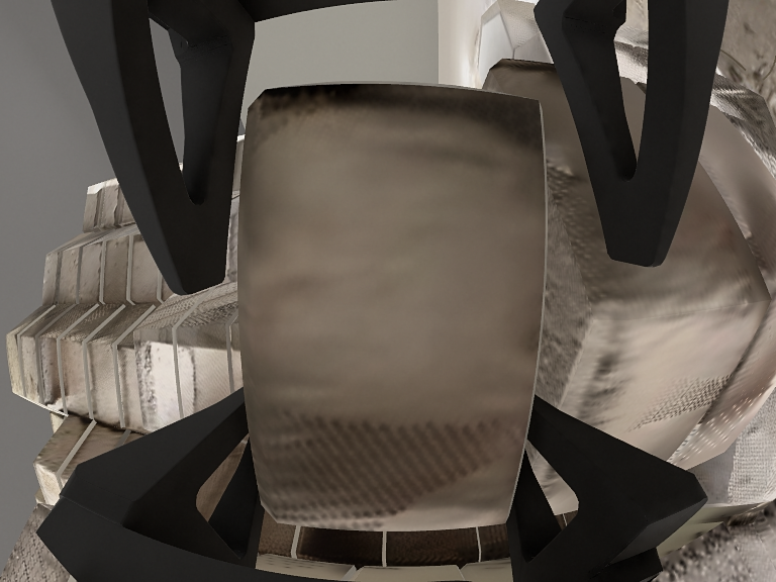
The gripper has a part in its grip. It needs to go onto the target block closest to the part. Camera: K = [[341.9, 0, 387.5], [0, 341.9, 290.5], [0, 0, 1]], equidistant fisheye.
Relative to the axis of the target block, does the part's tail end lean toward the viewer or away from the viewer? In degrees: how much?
4 degrees toward
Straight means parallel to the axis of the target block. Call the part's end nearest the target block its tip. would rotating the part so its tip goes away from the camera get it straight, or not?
no
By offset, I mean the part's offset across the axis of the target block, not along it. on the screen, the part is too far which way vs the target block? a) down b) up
b
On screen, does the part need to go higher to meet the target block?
No
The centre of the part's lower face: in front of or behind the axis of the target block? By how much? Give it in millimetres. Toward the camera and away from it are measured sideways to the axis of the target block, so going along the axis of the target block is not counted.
Hard to tell from this view: probably between 6.0 mm in front and 5.0 mm behind. A closer look or another angle would help.
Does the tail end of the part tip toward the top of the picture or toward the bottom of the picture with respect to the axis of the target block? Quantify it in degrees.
4 degrees up
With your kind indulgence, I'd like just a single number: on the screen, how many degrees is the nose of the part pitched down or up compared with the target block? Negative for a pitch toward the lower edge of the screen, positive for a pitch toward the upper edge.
-4°
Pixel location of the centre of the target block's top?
[482, 294]
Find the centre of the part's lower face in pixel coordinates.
[457, 293]
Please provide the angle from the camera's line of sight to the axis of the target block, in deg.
77
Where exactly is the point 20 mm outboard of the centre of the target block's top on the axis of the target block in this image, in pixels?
[444, 296]
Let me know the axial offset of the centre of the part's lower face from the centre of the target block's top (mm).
13.0
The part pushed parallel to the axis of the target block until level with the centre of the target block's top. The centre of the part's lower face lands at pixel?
[482, 291]
